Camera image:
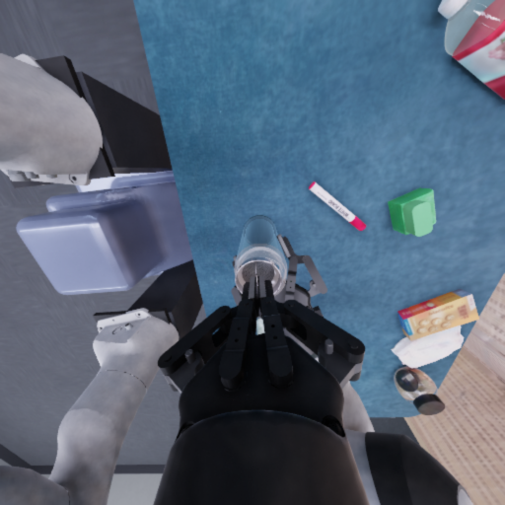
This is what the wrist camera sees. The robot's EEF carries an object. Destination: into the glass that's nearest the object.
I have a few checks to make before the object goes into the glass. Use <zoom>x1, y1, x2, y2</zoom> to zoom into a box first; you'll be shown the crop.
<zoom>200, 210, 300, 310</zoom>
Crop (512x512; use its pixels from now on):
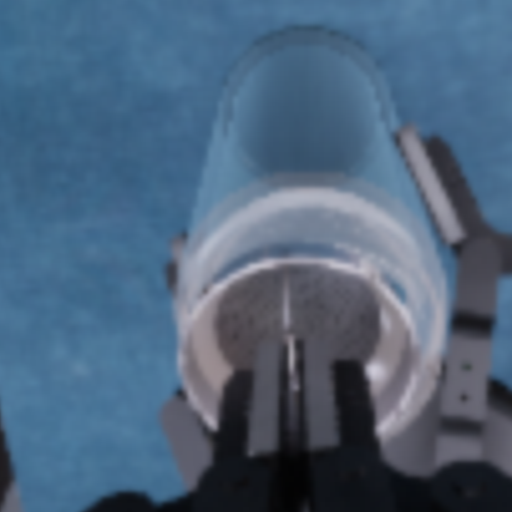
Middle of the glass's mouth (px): [311, 357]
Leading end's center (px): [298, 326]
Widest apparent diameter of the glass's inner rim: 235 px
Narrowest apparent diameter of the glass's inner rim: 197 px
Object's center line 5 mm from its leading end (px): [298, 338]
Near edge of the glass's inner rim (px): [309, 252]
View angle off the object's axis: 32°
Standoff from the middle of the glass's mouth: 5.6 mm
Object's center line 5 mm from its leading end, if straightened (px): [298, 338]
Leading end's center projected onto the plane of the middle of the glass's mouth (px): [298, 313]

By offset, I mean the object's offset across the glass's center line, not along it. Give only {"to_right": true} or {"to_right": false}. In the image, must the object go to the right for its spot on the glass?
{"to_right": true}

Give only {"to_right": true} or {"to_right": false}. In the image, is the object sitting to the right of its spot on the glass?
{"to_right": false}

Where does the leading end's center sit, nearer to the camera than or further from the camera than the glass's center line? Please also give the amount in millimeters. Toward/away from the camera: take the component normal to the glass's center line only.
12.0 mm nearer

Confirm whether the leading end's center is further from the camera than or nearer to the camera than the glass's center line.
Nearer
